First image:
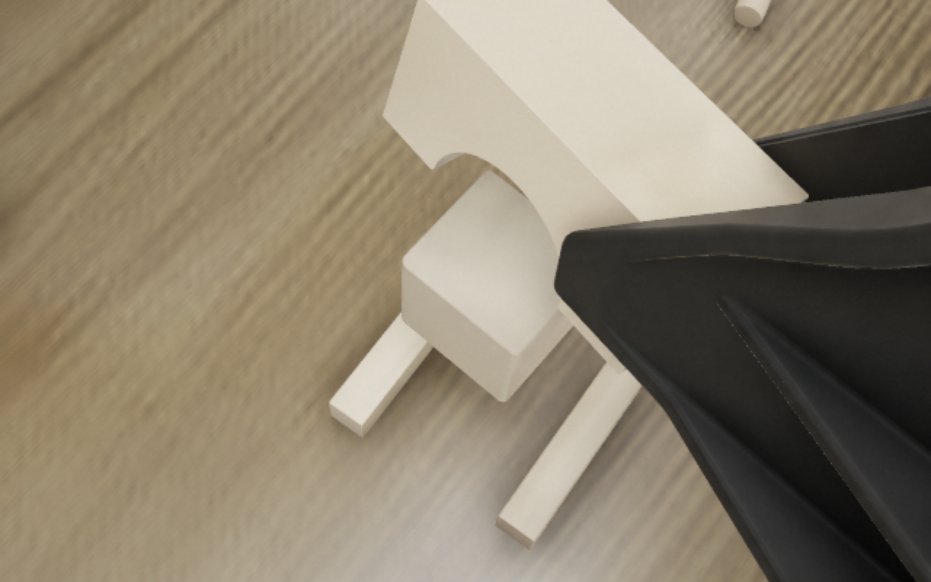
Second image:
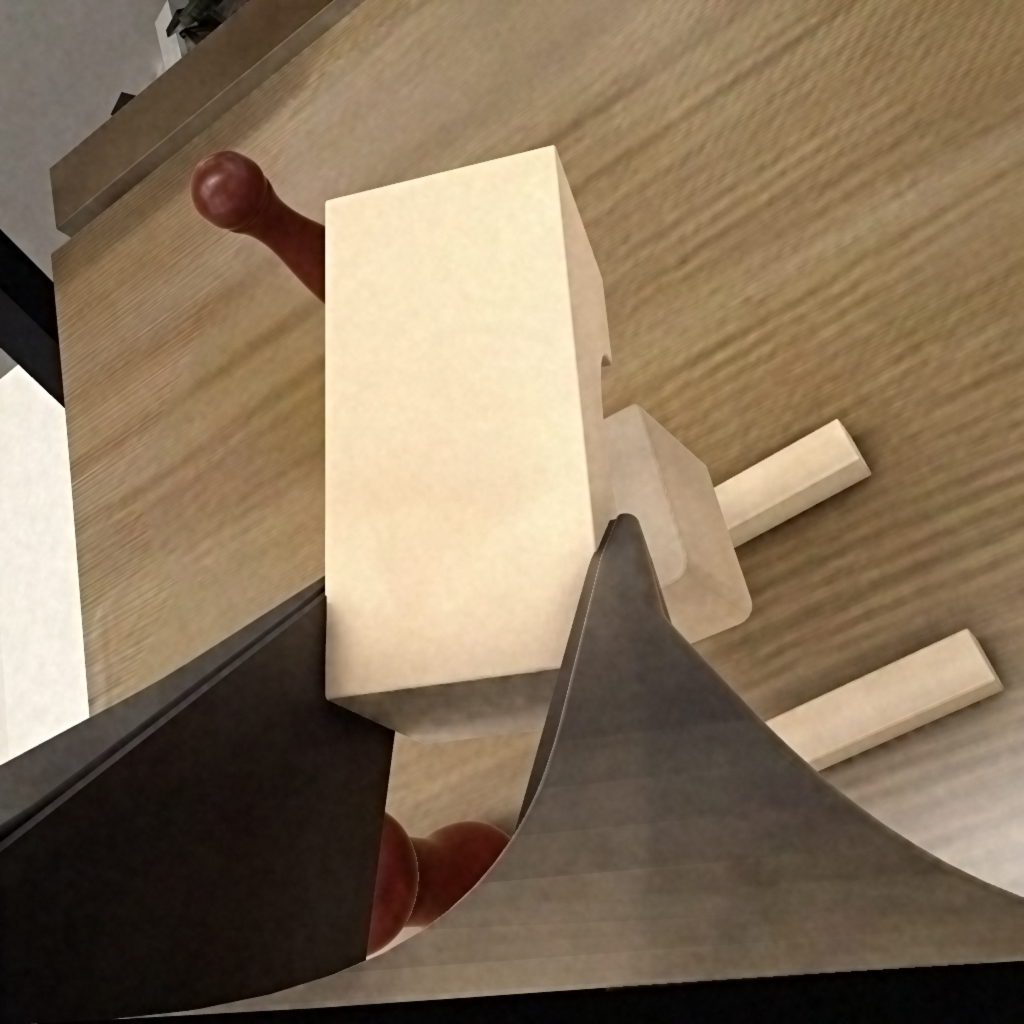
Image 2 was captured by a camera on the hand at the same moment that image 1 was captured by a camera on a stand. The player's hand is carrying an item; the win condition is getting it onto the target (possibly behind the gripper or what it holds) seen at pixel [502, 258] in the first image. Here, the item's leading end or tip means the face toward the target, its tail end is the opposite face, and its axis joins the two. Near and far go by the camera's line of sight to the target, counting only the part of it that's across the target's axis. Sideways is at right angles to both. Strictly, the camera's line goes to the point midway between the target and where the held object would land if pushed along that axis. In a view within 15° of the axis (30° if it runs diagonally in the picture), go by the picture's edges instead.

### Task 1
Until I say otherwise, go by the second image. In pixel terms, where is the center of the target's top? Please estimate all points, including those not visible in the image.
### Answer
(583, 520)

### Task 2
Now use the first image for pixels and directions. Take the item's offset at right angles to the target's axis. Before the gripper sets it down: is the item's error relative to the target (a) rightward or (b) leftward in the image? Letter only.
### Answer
a

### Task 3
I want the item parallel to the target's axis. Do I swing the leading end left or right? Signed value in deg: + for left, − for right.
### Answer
-9

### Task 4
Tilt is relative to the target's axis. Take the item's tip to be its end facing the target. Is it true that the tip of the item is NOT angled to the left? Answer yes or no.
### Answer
no

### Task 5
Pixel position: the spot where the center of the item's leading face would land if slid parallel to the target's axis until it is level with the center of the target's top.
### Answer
(536, 270)

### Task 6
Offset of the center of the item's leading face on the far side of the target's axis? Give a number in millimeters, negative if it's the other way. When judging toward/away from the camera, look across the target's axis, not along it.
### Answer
-1

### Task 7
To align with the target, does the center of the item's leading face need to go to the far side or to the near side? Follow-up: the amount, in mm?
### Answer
far side, 1 mm

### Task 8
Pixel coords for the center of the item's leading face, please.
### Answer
(553, 206)

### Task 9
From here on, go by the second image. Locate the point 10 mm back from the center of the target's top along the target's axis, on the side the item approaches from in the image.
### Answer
(552, 501)

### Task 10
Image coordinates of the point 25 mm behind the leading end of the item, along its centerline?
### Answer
(459, 416)

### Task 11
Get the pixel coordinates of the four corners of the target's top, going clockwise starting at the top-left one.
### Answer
(489, 474), (637, 400), (692, 574), (528, 643)

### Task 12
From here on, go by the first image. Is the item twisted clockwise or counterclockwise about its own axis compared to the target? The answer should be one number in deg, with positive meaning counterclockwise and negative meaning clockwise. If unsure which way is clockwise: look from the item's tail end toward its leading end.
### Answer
-10

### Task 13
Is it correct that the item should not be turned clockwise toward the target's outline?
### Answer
Yes

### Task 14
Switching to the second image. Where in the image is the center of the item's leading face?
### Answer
(518, 498)

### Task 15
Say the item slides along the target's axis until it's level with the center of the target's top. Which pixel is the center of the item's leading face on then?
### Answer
(608, 551)

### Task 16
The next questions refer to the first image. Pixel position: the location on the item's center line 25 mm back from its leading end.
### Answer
(604, 110)

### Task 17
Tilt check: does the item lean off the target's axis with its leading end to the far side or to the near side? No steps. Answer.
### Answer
near side

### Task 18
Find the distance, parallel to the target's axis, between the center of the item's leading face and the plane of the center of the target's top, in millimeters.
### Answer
27 mm

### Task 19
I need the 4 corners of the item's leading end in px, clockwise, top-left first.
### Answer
(381, 116), (498, 61), (727, 296), (618, 376)

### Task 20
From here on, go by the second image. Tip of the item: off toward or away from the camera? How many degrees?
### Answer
Away, 12°

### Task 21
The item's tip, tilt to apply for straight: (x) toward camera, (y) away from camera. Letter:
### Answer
x

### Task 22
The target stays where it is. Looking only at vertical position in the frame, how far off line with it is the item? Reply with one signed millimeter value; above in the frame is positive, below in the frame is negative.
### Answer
-2 mm
